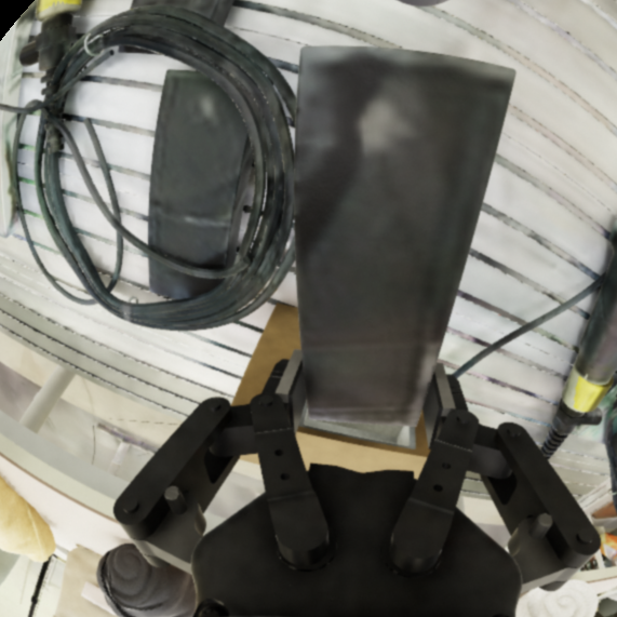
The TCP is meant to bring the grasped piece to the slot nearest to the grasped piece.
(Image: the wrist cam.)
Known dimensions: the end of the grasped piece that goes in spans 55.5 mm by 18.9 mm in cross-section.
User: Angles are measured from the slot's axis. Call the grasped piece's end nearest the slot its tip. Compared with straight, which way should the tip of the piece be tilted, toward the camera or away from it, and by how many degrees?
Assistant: Toward the camera, 8°

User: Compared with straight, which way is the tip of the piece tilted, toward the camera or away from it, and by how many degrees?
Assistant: Away from the camera, 8°

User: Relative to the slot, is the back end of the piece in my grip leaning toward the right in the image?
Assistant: No

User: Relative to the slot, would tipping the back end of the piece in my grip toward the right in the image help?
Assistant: Yes

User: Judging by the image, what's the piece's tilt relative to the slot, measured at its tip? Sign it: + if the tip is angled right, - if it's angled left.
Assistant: 11°
